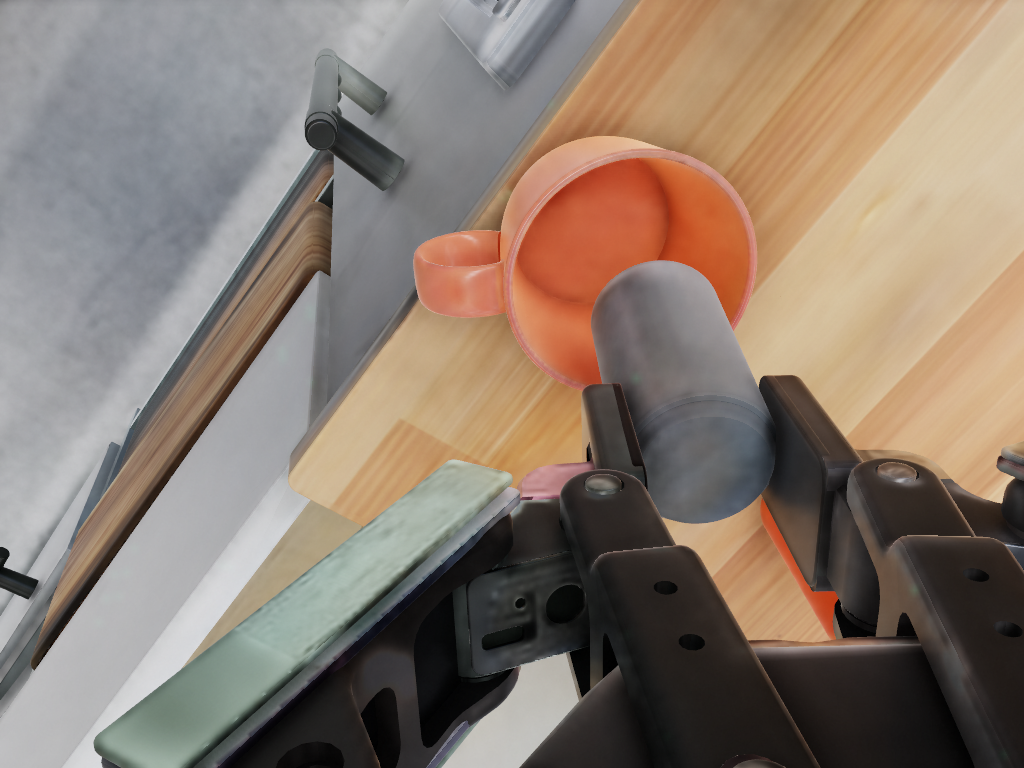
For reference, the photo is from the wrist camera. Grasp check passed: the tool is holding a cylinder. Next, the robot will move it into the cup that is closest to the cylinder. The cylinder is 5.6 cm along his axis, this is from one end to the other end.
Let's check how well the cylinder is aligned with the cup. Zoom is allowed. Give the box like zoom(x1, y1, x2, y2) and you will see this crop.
zoom(430, 70, 960, 600)
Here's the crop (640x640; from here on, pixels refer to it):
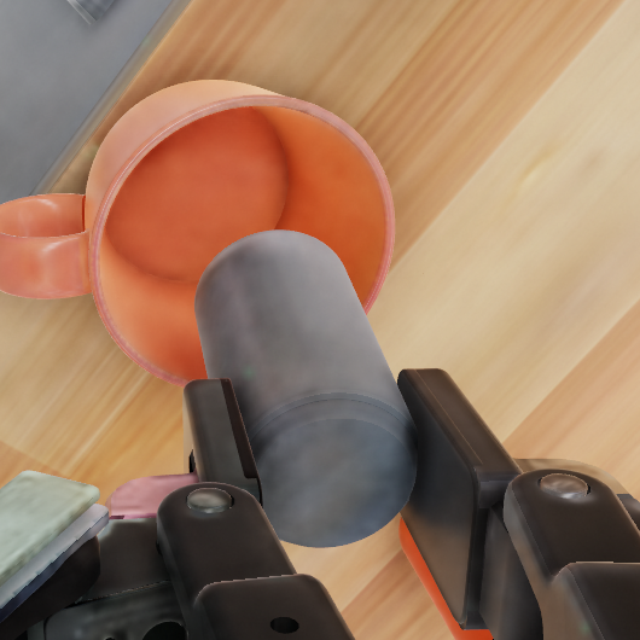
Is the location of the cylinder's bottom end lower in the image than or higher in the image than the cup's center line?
Lower
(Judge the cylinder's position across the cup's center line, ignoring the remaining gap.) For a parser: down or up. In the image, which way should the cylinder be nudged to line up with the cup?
up
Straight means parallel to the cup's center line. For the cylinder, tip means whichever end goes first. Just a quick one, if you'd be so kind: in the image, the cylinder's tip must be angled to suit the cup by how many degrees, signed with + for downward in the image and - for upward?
+5°
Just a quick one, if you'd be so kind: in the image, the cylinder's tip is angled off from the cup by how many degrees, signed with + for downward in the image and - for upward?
-5°
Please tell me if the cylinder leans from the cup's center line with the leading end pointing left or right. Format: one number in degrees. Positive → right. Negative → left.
8
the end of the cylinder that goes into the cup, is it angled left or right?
right
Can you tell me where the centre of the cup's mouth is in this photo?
(245, 254)
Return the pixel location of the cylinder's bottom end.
(271, 299)
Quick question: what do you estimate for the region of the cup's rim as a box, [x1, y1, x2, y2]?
[100, 108, 385, 384]
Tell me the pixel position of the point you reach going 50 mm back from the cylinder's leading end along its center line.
(324, 464)
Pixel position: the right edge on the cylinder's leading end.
(348, 299)
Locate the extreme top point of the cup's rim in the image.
(255, 106)
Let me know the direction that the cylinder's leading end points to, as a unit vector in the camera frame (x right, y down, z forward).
[-0.02, -0.53, 0.84]
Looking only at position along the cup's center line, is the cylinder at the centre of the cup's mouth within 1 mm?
No
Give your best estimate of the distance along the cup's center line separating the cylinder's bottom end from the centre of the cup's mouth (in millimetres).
7 mm
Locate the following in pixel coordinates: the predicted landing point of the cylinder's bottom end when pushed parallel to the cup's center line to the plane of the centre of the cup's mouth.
(259, 284)
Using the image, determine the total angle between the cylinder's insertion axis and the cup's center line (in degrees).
10 deg
